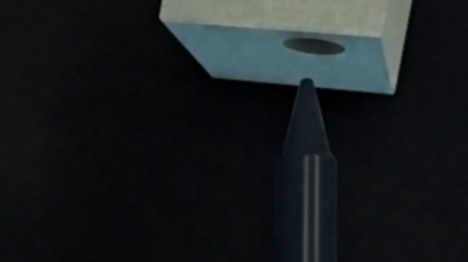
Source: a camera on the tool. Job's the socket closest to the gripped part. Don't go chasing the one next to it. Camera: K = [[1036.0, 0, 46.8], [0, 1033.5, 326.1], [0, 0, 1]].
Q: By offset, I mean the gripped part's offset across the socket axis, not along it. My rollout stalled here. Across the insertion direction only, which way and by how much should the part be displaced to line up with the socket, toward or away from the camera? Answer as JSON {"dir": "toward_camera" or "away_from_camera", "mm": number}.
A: {"dir": "away_from_camera", "mm": 6}
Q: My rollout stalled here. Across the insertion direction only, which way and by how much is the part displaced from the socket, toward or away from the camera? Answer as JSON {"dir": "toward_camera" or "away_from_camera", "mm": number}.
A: {"dir": "toward_camera", "mm": 6}
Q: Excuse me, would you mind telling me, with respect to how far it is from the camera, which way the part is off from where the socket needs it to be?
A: Too near the camera
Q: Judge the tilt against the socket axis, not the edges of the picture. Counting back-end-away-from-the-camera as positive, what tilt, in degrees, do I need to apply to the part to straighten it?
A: 8 degrees
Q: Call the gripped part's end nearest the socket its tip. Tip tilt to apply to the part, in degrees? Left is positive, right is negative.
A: -9°
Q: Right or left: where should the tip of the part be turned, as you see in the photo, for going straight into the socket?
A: right
